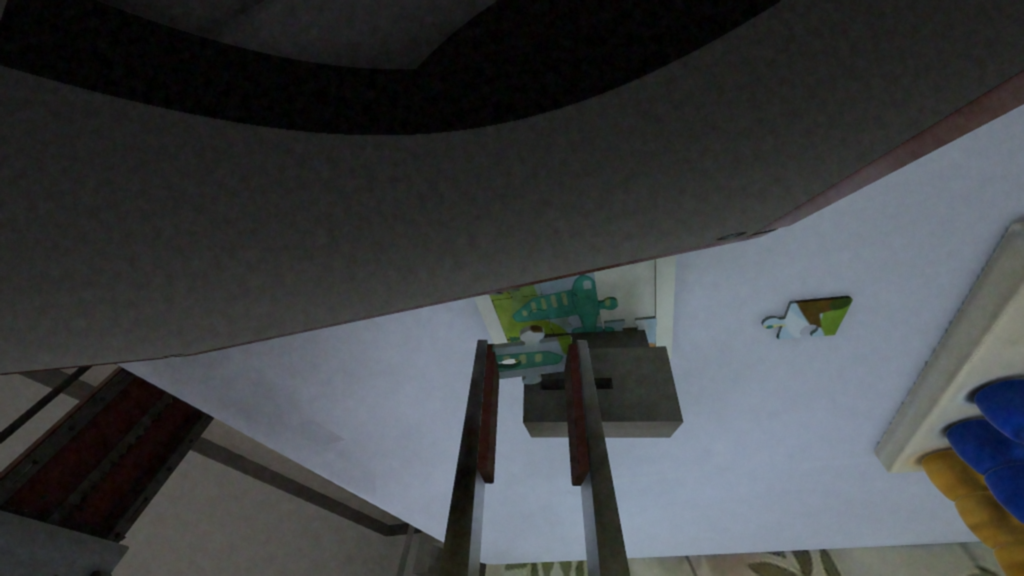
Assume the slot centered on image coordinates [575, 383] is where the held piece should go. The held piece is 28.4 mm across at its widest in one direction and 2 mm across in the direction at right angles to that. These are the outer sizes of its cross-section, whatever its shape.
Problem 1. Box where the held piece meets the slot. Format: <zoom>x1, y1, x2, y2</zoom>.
<zoom>430, 220, 670, 460</zoom>
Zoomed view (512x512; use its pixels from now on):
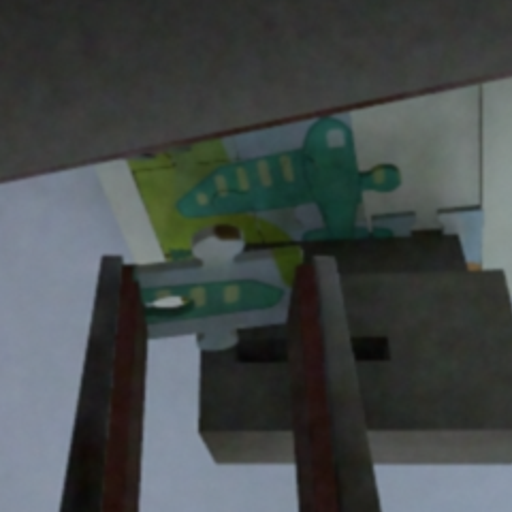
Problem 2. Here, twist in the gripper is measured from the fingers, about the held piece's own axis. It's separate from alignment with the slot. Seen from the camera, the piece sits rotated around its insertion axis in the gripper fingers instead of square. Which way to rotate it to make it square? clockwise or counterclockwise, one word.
clockwise
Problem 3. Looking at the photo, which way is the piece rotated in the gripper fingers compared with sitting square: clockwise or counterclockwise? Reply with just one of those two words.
counterclockwise
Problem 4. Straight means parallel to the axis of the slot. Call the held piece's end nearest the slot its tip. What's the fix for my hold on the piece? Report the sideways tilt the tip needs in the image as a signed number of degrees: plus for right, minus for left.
7°
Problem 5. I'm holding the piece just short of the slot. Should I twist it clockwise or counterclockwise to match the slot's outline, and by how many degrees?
Clockwise, 9 degrees.
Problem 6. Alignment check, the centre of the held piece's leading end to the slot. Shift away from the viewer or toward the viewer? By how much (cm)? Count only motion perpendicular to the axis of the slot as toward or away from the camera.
0.39 cm toward
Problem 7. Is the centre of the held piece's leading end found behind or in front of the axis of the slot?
behind
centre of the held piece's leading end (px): (217, 345)
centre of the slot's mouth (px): (310, 349)
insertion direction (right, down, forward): [0.17, 0.56, 0.81]
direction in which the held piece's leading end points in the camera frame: [0.04, 0.58, 0.81]
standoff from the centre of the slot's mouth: 0.20 cm
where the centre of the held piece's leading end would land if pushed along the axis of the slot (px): (218, 349)
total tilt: 7°
